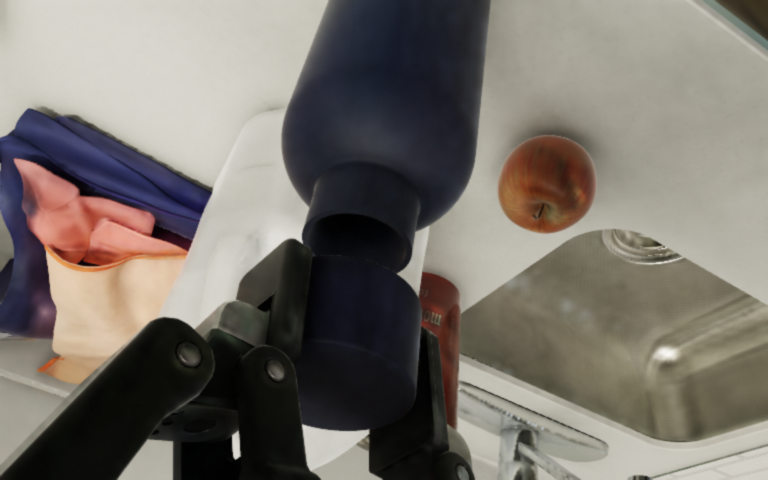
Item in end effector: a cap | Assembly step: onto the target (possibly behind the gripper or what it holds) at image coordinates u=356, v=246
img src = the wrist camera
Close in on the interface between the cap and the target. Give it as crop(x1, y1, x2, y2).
crop(140, 0, 590, 450)
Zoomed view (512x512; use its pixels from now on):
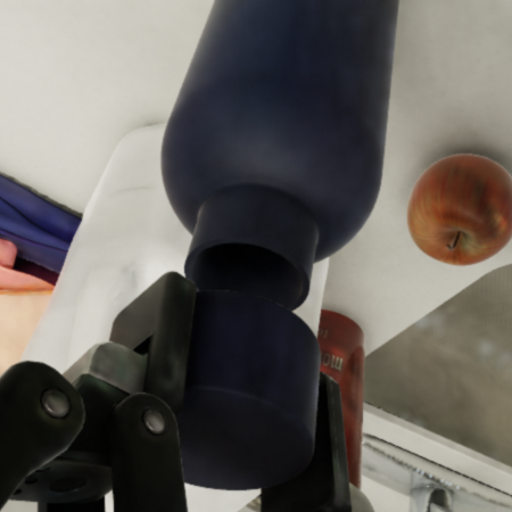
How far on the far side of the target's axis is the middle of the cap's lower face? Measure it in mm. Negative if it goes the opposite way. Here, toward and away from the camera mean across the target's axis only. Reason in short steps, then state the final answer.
Leading end at (231, 347), target at (246, 280)
Gap along the axis ≈ 34.3 mm
Pushed straight on, it lands at (256, 241)
Its miss has a component of 41.0 px to the near side
Scale that way ≈ 2.25 px/mm
Offset = 41.0 / 2.25 = 18.2 mm
Answer: -18.2
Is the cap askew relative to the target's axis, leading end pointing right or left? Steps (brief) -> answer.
Leading end at (231, 347)
20 mm back along its center line: (219, 419)
If it were straight, that would be at (214, 423)
The difference has a component of 3.7 px right
At about 4.53 px/mm, that's 3.7 / 4.53 = 0.8 mm
Its tail end leans asin(0.8 / 20) = 2° that way, so its leading end points left
Answer: Left
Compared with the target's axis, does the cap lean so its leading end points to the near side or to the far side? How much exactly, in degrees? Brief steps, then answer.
If it were straight, the cap would be seen about 58° from end-on
It's seen about 53° from end-on
Its tail end leans 58 - 53 = 5° to the near side, so its leading end points to the far side
Answer: 5° to the far side
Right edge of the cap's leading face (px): (319, 364)
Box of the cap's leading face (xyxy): [143, 287, 320, 398]
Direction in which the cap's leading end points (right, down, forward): [0.10, -0.72, 0.68]
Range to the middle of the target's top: 21.0 cm
